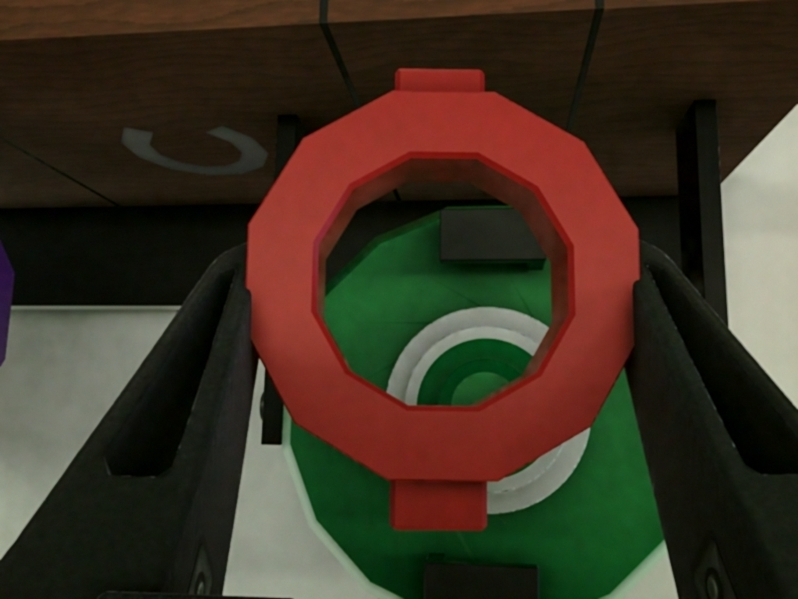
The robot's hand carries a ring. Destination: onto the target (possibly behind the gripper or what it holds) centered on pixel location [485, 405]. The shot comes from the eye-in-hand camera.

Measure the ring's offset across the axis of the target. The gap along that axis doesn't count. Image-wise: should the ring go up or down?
Down

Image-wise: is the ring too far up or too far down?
Too far up

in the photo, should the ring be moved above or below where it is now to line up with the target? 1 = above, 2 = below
2

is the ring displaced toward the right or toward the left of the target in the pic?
toward the left

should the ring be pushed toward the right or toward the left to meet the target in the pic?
toward the right

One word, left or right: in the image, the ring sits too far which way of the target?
left

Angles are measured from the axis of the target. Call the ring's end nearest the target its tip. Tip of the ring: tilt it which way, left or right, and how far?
8° to the right
